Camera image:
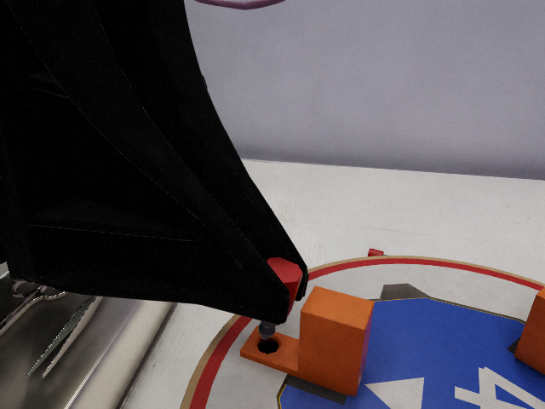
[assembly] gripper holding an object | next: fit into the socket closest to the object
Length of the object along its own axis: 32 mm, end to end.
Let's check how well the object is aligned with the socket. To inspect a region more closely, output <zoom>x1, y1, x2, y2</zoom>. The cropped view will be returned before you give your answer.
<zoom>210, 290, 310, 390</zoom>
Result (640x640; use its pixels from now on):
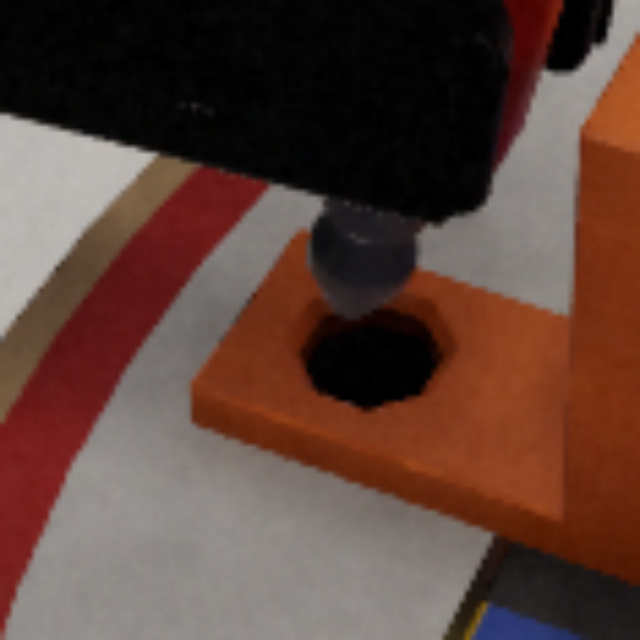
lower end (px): (348, 303)
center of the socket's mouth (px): (371, 344)
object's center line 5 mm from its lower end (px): (365, 240)
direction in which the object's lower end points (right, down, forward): [-0.19, 0.85, 0.50]
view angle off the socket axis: 45°
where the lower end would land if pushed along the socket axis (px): (348, 367)
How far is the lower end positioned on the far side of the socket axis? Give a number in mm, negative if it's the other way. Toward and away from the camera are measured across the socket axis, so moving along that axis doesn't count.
-1.8
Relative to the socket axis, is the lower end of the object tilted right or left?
left
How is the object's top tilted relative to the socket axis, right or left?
right
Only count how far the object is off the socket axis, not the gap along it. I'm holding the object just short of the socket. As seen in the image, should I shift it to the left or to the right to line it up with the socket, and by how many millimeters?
To the right, 1.3 mm
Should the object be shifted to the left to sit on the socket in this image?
No
